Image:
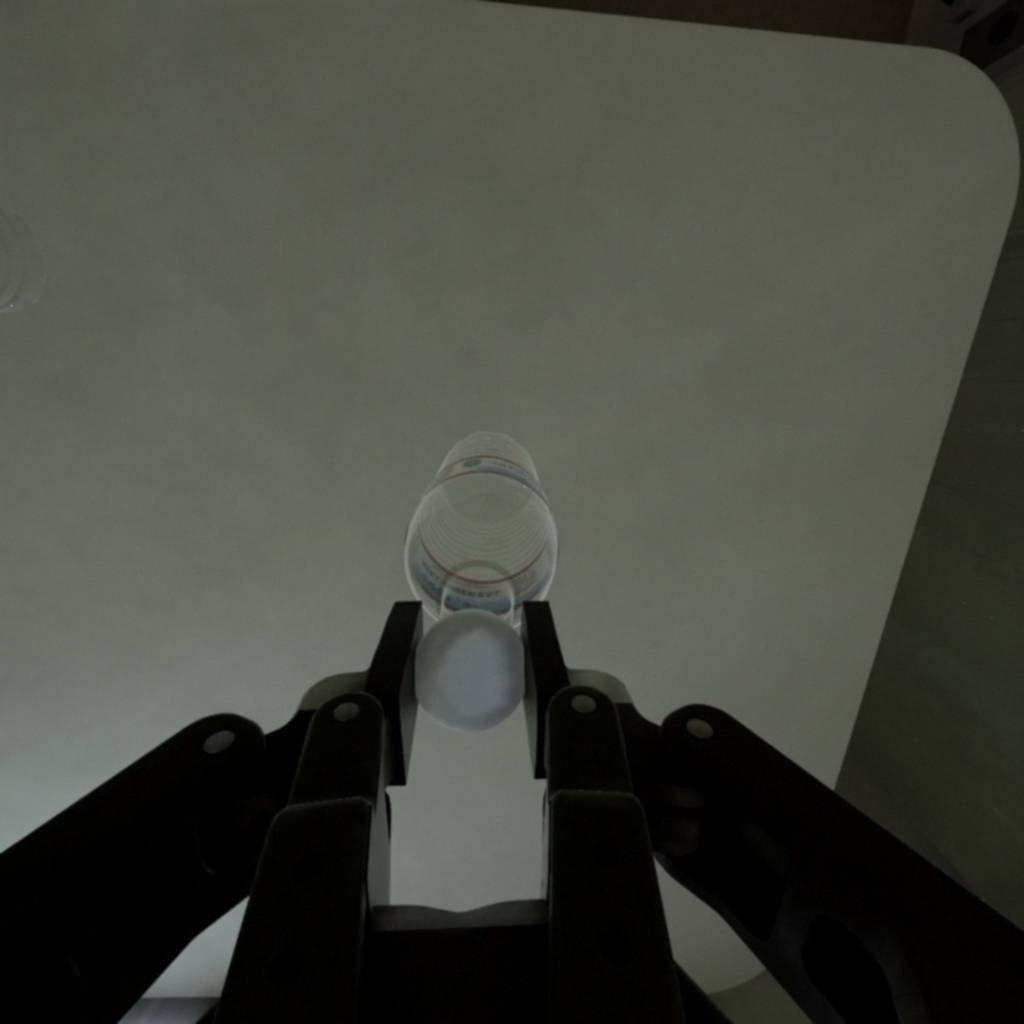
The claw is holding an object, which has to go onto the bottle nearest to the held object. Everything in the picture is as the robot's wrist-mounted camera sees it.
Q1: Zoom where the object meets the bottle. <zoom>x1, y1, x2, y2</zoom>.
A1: <zoom>340, 530, 570, 760</zoom>
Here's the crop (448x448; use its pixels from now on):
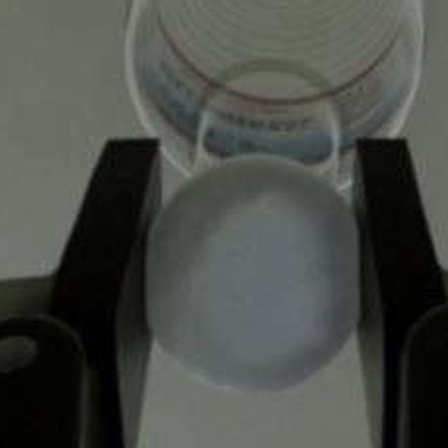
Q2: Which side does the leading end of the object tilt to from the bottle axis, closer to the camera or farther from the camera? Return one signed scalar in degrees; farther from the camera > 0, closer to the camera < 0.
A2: 27
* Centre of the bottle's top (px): (266, 167)
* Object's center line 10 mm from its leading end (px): (254, 275)
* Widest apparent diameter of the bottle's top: 143 px
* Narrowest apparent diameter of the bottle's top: 126 px
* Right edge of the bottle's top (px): (338, 170)
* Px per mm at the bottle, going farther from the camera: 5.7
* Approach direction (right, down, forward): [-0.04, -0.30, 0.95]
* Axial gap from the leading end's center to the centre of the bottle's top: 25.0 mm
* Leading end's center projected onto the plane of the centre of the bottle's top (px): (263, 168)
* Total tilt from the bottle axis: 27°
